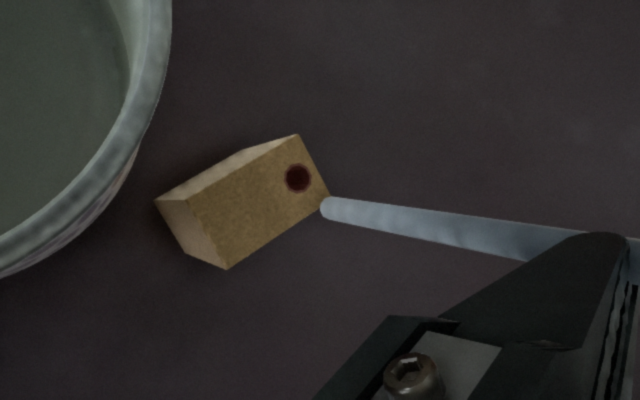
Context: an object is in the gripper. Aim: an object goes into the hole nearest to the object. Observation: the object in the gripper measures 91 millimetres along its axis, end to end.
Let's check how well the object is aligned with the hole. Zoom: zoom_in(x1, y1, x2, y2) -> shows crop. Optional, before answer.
zoom_in(240, 130, 400, 290)
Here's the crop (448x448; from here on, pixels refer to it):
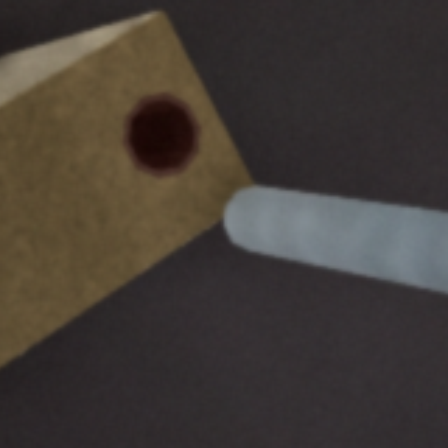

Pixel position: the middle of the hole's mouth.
(162, 135)

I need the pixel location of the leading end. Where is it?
(247, 217)

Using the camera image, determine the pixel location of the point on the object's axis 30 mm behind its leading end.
(440, 251)

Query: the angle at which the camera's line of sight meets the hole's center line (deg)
24.4 degrees

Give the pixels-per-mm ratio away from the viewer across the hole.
9.4

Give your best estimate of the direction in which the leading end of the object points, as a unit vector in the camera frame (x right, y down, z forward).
[-0.51, -0.08, 0.86]

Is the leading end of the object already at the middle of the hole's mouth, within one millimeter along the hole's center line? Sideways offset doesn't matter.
Yes

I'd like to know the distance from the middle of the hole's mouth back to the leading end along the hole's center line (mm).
0.9 mm

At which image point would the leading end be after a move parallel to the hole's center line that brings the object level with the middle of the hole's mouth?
(243, 217)

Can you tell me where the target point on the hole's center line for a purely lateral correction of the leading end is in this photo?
(165, 135)

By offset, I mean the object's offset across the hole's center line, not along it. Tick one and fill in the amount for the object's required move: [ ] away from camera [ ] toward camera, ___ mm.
Toward camera, 8.5 mm

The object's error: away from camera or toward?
Away from the camera.

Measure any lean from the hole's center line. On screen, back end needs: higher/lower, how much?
Higher, 4.9°

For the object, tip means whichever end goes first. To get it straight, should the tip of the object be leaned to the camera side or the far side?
Lean it 3.6° to the far side.

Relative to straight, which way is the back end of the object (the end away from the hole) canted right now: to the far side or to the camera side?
Far side
